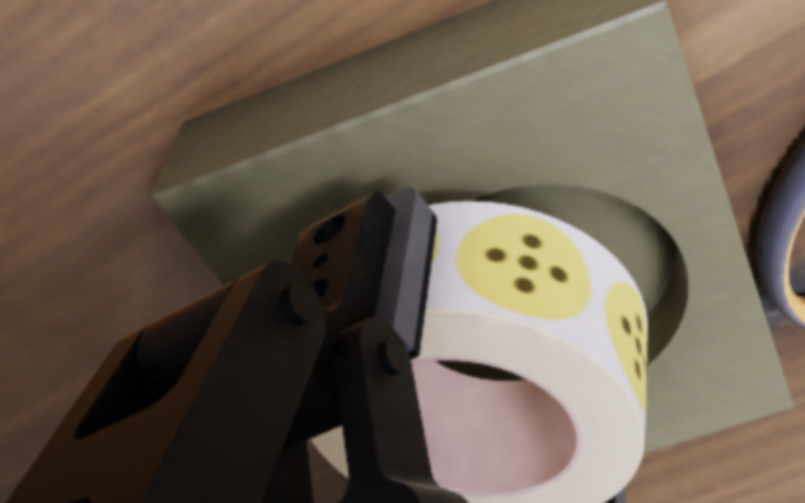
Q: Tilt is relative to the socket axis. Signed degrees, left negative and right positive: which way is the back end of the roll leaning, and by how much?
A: -11.5°
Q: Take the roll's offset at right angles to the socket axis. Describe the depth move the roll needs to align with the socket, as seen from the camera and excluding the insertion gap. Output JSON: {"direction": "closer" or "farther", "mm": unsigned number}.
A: {"direction": "farther", "mm": 10.4}
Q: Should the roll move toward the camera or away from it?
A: away
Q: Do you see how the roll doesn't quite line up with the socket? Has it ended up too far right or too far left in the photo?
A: It's ended up too far left.
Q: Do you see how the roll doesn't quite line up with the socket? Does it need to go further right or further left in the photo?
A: It needs to go further right.
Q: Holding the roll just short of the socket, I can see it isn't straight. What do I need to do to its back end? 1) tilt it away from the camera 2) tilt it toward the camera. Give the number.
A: 2
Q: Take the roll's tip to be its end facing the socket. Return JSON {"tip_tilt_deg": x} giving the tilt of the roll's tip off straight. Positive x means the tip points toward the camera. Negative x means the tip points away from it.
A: {"tip_tilt_deg": 2.6}
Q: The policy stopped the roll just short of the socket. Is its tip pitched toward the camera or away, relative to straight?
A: Its tip is pitched toward the camera.
